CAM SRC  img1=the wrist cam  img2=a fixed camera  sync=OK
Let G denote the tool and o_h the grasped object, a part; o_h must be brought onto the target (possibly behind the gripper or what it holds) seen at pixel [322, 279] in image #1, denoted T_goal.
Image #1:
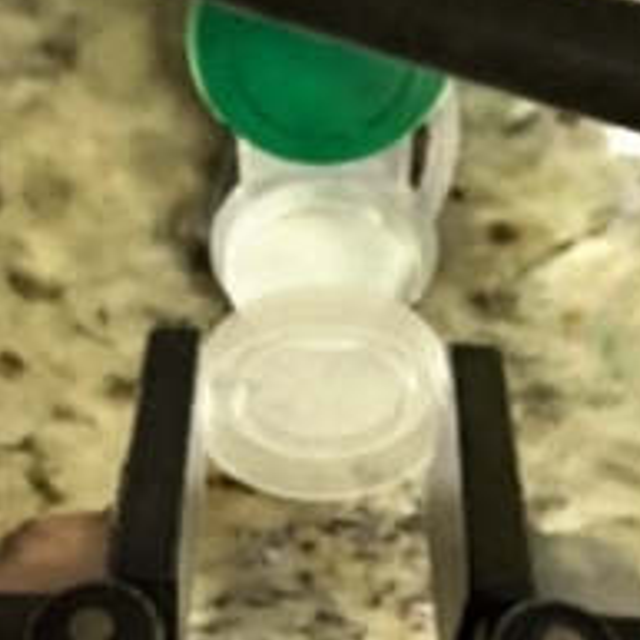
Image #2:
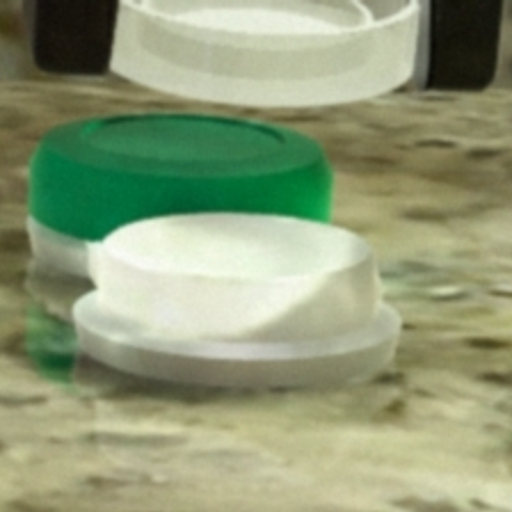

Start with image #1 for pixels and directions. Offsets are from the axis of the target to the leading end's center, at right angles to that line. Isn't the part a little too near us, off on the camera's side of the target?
No

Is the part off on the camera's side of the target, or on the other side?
the other side

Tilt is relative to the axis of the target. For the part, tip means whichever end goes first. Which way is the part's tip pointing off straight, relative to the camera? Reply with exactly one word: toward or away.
toward

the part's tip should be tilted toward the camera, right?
no

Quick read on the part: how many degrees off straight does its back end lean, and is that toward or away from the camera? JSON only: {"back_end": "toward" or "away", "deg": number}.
{"back_end": "away", "deg": 6}
